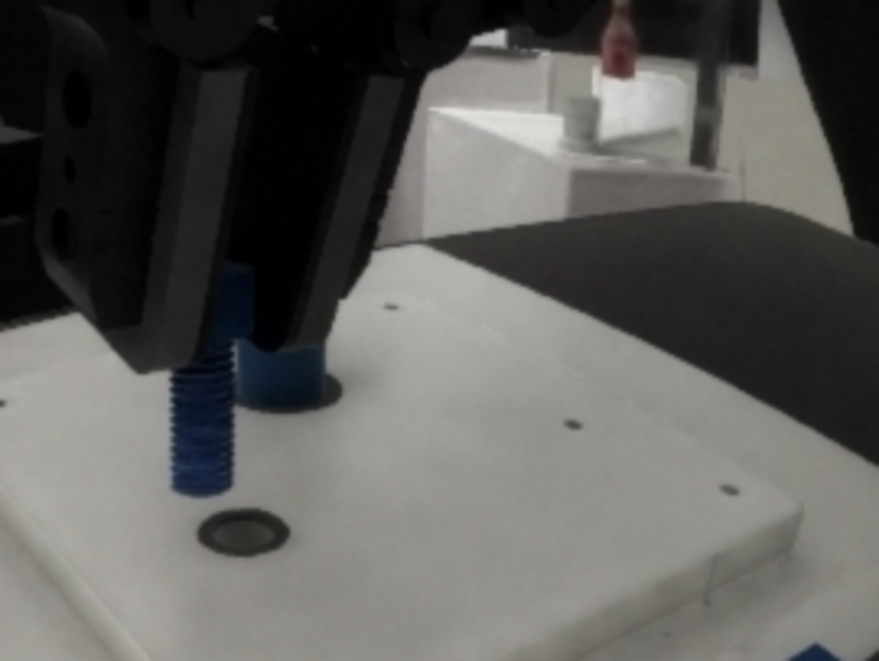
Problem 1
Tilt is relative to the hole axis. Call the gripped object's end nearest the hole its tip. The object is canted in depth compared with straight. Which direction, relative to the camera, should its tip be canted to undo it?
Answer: Away from the camera
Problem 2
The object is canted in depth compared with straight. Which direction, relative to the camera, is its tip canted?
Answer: Toward the camera
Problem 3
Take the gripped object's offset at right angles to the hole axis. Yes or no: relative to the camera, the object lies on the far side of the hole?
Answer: No
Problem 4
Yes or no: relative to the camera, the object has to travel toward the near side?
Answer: No
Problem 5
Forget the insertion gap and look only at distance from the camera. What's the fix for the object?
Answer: Move it away from the camera.
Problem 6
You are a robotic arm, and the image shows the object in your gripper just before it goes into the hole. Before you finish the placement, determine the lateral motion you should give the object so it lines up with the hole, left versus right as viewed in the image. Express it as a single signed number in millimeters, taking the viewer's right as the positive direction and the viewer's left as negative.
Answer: +5.4 mm
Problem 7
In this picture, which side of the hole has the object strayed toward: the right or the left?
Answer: It has strayed toward the left.
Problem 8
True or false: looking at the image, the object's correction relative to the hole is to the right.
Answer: True
